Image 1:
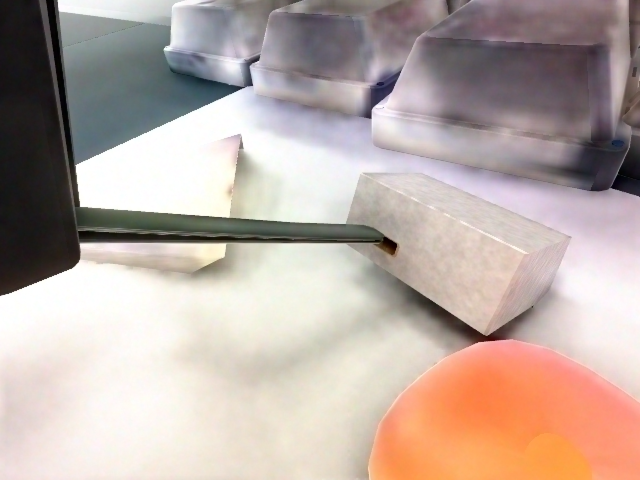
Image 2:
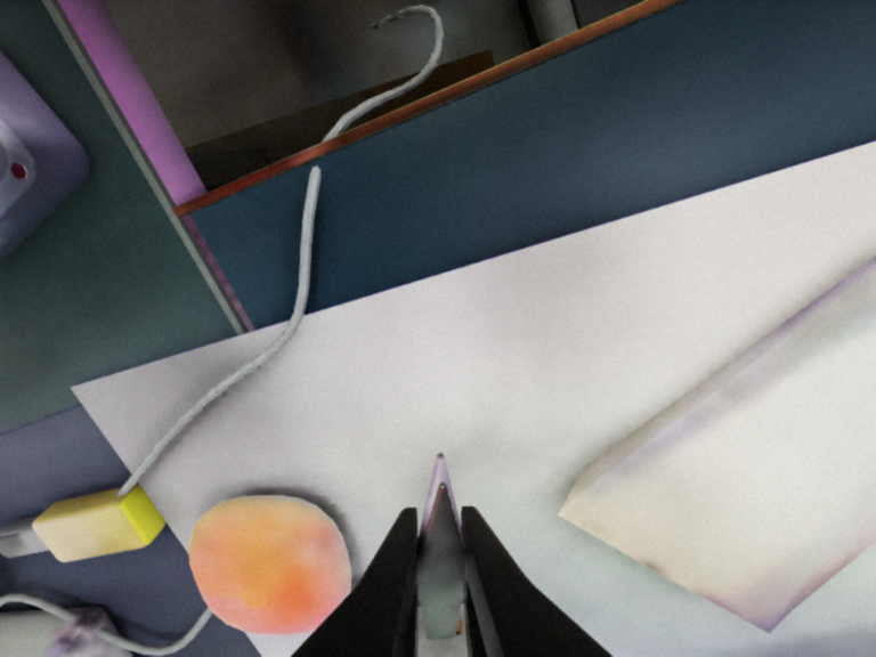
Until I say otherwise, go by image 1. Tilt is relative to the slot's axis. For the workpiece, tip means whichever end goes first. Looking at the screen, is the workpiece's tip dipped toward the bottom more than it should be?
Yes
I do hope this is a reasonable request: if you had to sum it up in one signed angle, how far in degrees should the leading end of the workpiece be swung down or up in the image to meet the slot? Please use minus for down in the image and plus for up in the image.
+10°
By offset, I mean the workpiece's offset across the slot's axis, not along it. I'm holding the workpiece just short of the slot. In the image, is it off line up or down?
up
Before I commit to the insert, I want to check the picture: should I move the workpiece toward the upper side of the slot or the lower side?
Move it toward the lower side in the picture.
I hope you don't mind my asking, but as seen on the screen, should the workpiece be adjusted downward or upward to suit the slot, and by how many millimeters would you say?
Downward, 2.1 mm
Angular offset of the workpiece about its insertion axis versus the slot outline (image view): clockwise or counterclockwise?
counterclockwise
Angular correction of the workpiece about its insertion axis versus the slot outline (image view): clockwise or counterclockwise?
clockwise
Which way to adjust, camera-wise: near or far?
Far.
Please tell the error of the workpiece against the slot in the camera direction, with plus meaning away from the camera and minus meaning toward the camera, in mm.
-1.7 mm
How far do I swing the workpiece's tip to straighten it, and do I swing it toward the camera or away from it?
12°, away from the camera
